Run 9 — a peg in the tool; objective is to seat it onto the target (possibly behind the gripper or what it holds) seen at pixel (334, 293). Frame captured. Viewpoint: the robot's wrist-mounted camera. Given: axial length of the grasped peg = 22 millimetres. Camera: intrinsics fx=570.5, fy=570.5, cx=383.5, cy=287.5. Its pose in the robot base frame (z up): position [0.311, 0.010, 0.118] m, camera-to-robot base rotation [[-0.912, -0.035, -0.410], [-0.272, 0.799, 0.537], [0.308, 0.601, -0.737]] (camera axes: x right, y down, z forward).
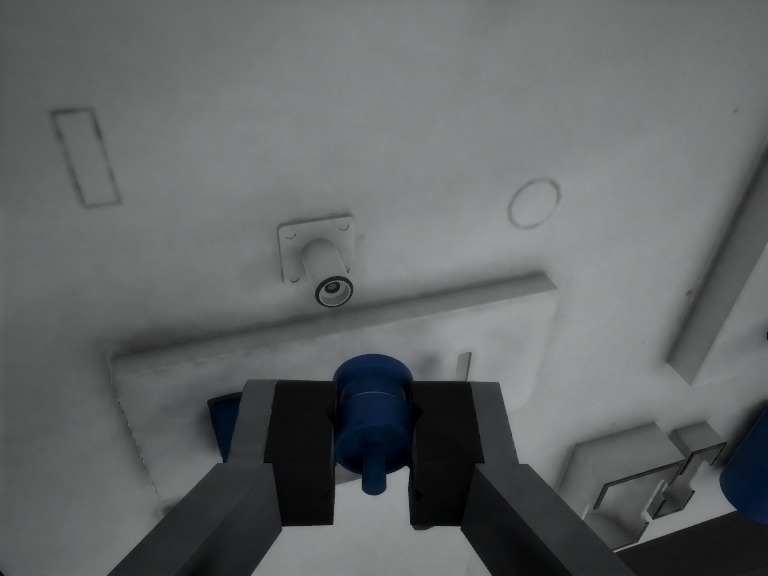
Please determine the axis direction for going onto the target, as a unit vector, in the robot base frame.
[0.00, 0.00, -1.00]
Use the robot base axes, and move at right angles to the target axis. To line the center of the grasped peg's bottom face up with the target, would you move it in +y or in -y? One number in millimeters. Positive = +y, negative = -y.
0.0
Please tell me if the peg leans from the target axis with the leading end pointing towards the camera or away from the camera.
away
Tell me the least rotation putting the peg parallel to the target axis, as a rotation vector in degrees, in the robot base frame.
[0, -17, 0]
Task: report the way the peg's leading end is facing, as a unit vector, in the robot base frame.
[-0.30, 0.00, -0.95]
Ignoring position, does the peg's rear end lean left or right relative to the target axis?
left
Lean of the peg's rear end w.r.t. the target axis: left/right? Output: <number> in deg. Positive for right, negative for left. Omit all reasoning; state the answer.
-15
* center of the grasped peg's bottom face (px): (372, 382)
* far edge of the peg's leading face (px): (382, 410)
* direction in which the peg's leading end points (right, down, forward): [-0.02, -0.57, 0.82]
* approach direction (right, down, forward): [-0.31, -0.60, 0.74]
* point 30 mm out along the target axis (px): (376, 398)
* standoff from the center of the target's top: 26.3 mm
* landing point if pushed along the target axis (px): (336, 293)
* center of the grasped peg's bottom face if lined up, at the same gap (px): (370, 382)
